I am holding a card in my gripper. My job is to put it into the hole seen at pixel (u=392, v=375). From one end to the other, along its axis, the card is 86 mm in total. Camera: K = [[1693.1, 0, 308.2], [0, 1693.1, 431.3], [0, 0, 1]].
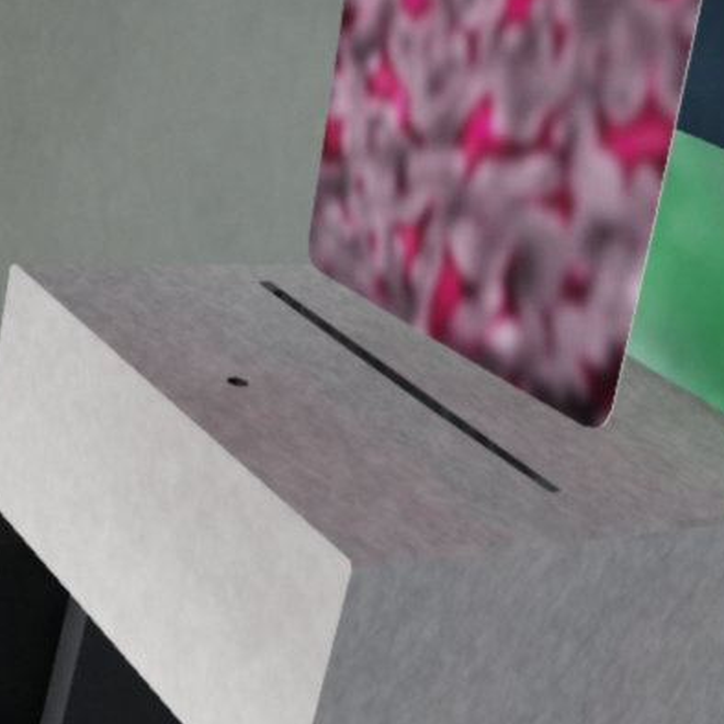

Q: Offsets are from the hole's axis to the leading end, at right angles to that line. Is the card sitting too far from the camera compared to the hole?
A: No

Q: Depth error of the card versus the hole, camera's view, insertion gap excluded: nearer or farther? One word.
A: nearer

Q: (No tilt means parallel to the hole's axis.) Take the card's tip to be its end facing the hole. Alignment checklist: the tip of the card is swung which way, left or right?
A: right

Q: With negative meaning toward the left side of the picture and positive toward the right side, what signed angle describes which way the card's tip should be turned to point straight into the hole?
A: -5°

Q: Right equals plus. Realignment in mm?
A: -4.4 mm

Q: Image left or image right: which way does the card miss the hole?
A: Image right

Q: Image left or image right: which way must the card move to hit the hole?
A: Image left
